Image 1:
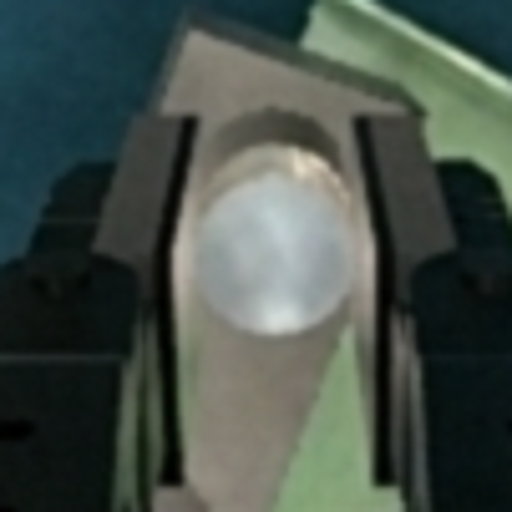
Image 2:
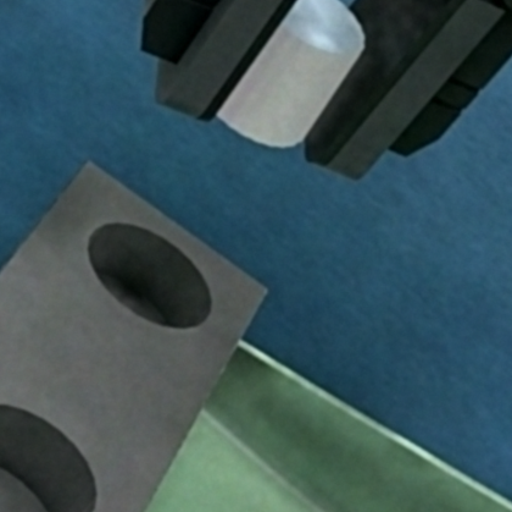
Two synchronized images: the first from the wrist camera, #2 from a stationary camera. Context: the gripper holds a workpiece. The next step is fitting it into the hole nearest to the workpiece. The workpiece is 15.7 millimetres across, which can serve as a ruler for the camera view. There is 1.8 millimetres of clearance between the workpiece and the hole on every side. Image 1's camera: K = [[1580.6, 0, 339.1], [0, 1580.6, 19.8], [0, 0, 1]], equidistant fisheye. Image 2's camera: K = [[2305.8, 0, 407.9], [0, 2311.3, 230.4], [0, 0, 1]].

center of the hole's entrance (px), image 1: (271, 186)
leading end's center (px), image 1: (273, 217)
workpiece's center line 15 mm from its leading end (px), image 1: (273, 253)
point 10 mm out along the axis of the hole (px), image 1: (276, 204)
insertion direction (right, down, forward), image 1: [-0.10, -0.10, 0.99]
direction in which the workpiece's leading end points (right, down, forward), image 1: [-0.04, -0.10, 0.99]
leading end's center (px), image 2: (252, 106)
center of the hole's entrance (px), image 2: (150, 275)
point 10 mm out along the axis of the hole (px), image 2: (188, 224)
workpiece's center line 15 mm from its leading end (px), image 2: (308, 20)
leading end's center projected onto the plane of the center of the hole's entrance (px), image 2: (140, 257)
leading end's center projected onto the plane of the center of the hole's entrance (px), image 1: (258, 164)

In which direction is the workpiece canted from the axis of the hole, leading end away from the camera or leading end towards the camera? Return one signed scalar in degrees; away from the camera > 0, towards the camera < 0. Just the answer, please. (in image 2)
+1

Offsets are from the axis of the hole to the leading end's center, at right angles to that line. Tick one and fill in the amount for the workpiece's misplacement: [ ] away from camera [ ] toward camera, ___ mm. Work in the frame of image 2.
Away from camera, 2.0 mm

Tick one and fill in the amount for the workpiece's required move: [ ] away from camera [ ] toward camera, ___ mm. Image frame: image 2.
Toward camera, 2.0 mm

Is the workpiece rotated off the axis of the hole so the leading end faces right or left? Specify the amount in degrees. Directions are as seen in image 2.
right, 3 degrees

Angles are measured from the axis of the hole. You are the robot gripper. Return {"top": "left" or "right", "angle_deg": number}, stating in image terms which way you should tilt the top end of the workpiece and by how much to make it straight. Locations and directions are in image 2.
{"top": "right", "angle_deg": 3}
